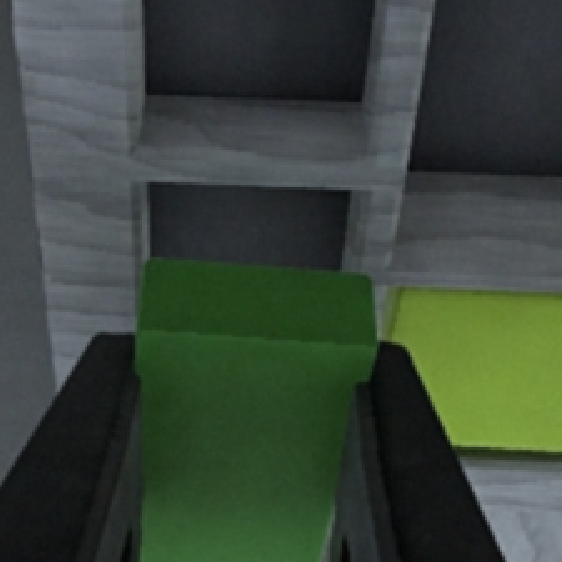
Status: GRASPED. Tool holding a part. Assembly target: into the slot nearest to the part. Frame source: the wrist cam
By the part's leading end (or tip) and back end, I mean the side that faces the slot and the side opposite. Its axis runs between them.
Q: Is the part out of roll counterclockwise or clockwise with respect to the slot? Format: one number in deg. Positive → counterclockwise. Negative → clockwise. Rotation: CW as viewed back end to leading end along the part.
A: -3

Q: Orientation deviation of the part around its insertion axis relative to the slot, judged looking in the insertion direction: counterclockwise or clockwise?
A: clockwise

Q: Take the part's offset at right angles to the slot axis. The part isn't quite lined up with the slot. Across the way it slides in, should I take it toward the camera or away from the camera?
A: away

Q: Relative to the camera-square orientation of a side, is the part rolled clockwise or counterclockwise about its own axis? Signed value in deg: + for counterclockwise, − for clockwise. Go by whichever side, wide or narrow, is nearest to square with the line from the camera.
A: -4

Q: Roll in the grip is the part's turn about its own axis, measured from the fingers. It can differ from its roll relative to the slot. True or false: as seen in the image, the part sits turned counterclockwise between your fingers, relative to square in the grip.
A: False

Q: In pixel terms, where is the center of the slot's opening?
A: (243, 338)

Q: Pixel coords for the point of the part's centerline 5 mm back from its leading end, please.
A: (236, 458)

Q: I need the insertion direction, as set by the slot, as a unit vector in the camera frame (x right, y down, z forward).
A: [0.03, -0.61, 0.79]

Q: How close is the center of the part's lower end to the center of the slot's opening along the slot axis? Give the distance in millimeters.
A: 13.2 mm

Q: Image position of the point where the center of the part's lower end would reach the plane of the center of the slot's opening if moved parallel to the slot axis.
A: (240, 296)
